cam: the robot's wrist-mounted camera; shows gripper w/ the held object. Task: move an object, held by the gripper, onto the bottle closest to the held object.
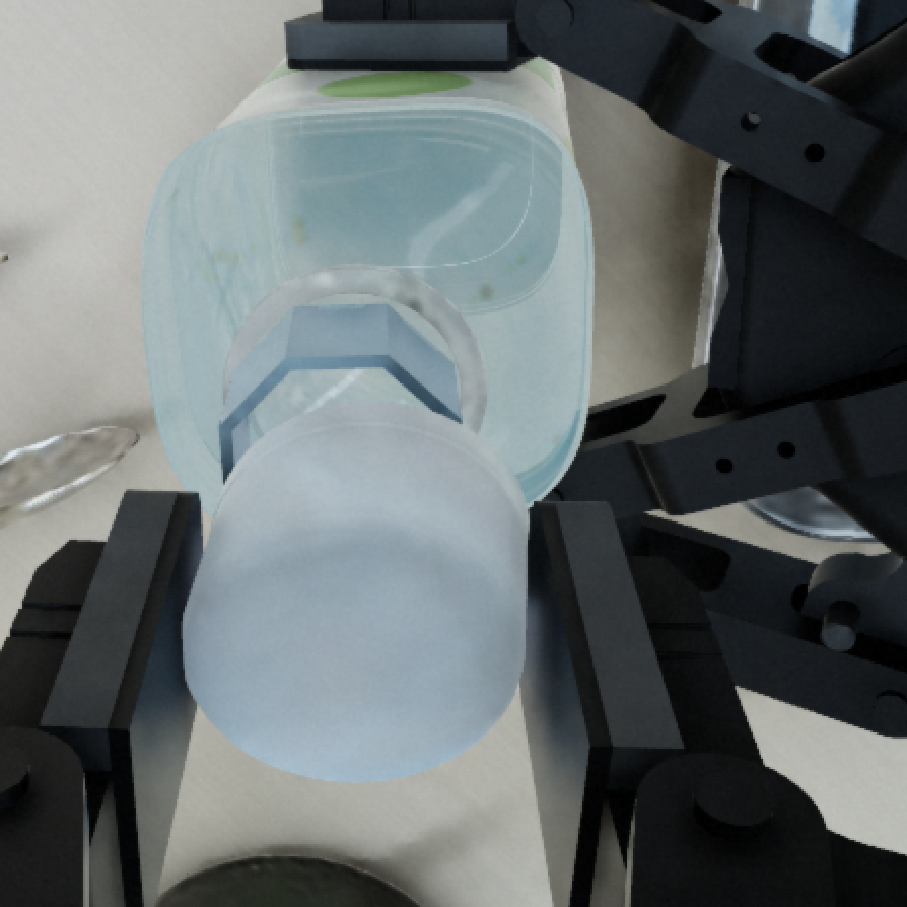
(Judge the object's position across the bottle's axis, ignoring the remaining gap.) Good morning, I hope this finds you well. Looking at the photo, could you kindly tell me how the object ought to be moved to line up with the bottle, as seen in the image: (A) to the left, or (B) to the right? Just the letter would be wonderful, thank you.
A
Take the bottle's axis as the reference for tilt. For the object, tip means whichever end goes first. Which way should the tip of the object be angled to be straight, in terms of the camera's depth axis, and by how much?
Away from the camera, 8°
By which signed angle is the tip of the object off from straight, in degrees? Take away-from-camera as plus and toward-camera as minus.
-8°
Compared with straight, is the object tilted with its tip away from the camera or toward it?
It's tilted with its tip toward the camera.
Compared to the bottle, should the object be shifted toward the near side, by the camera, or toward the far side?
Toward the near side, 3.6 mm.
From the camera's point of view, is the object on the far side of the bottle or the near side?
The far side
